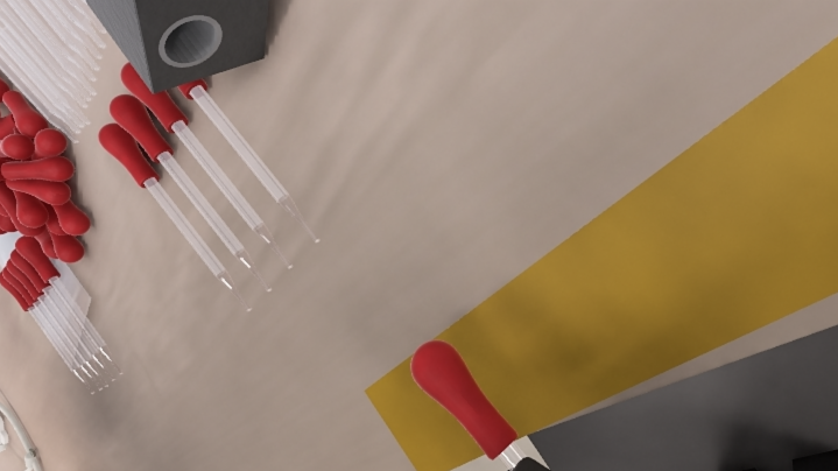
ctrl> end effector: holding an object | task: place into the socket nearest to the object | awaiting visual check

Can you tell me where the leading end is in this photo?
x=420, y=346
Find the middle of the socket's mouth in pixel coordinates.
x=191, y=42
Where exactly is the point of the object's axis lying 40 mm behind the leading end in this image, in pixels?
x=511, y=454
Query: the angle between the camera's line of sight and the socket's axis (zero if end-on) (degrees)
51.7°
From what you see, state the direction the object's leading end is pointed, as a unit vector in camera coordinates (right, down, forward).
[-0.65, -0.69, 0.32]
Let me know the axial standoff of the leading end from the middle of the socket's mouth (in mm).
125.9 mm
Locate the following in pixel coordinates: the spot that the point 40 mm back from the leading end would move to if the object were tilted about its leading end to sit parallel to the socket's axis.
x=502, y=455
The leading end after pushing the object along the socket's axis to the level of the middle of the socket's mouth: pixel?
x=192, y=43
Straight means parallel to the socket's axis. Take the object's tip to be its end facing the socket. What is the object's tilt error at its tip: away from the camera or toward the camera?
The tip is off by 12.7° away from the camera.
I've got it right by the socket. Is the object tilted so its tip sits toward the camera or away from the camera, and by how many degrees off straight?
Tip away from the camera, 12.7°
